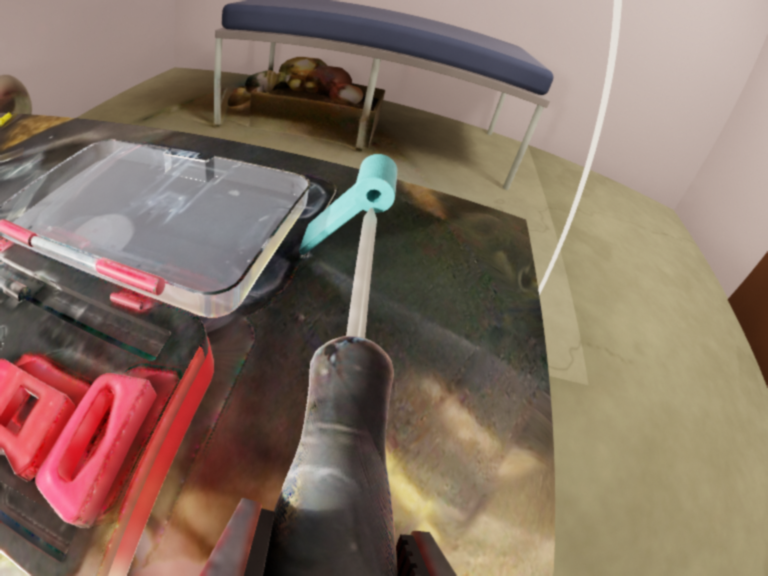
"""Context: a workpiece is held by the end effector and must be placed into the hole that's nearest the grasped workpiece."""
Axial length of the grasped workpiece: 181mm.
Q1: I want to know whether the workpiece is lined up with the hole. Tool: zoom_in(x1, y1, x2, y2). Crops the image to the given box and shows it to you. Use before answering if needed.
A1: zoom_in(330, 170, 430, 270)
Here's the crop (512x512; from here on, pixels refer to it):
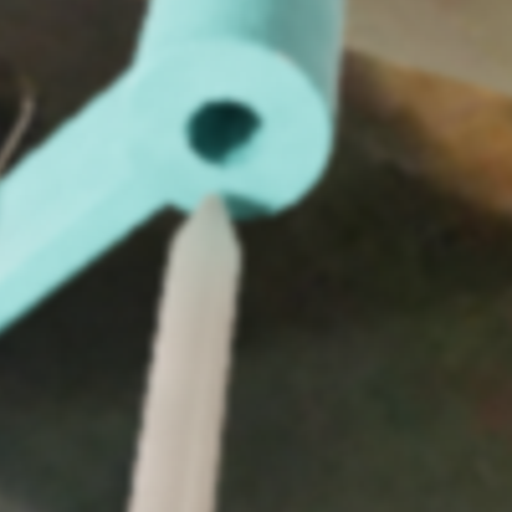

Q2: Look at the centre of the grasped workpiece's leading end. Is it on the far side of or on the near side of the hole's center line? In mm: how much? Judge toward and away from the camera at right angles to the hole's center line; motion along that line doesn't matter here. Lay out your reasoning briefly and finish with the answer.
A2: Leading end at [213, 200], hole at [226, 133]
Gap along the axis ≈ 0.7 mm
Pushed straight in, it lands at [213, 196]
Its miss has a component of 63.9 px to the far side
Scale that way ≈ 10.01 px/mm
Offset = 63.9 / 10.01 = 6.4 mm
Final answer: 6.4 mm to the far side

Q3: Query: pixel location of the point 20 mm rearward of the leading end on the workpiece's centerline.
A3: [191, 338]

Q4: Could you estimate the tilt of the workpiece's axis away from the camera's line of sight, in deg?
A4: 32

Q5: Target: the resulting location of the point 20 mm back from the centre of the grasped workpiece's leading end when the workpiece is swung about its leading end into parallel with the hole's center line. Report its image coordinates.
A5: [187, 344]
